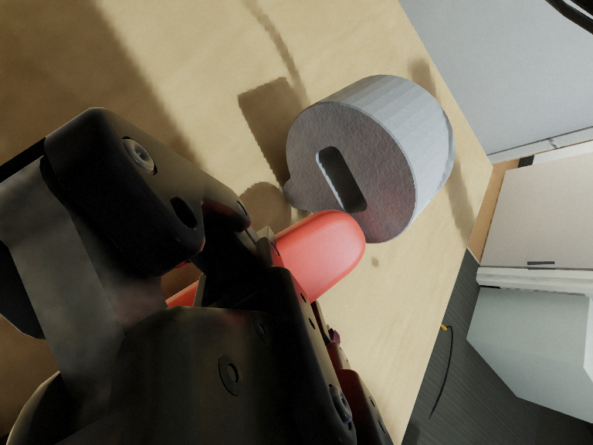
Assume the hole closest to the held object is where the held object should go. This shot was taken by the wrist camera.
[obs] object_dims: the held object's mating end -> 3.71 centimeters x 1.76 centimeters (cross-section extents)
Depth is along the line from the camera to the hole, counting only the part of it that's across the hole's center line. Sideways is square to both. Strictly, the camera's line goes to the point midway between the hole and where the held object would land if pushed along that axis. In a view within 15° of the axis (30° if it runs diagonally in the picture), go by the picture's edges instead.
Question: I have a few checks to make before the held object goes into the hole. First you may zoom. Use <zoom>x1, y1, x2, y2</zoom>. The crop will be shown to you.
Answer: <zoom>210, 90, 470, 350</zoom>
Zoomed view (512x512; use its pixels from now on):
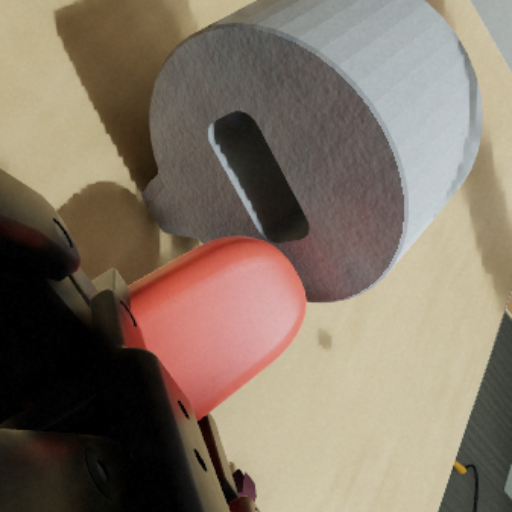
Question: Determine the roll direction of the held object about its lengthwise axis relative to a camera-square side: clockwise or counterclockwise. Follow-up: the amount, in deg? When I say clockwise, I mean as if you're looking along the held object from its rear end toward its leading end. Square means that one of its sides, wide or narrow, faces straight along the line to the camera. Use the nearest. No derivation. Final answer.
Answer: 20 degrees clockwise
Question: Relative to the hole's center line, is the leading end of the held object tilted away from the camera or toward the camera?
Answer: Toward
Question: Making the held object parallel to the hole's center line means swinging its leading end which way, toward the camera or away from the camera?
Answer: Away
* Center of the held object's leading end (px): (286, 268)
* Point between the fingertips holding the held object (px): (131, 365)
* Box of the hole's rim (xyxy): [208, 112, 309, 242]
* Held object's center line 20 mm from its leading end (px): (225, 310)
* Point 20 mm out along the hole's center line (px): (210, 219)
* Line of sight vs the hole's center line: 48 degrees
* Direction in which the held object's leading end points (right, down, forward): [0.83, -0.55, 0.11]
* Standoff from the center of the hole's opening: 7.6 mm
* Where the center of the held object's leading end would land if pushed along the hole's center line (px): (302, 253)
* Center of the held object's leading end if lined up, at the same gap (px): (240, 194)
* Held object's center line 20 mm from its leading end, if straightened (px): (241, 313)
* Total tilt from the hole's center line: 24 degrees
